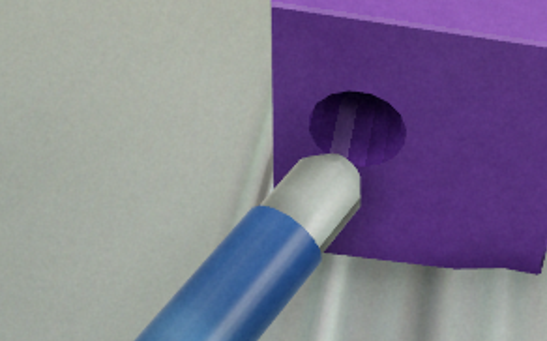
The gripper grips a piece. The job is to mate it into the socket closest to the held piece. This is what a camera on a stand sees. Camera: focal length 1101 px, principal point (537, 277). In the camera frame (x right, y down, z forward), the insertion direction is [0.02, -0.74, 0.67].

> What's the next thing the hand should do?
Swing the piece's tail end 24 deg right and 12 deg towards the camera, pivoting on its leading end. Move the piece 4.2 mm away from the camera. Then slide it straight in.
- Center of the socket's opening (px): (357, 129)
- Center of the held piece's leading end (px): (342, 169)
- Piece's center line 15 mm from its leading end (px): (269, 255)
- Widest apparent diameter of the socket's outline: 98 px
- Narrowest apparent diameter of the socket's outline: 73 px
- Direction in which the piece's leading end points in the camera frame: [0.46, -0.71, 0.54]
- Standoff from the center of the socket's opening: 12.5 mm
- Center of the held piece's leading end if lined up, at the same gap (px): (344, 195)
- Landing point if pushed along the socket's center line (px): (355, 103)
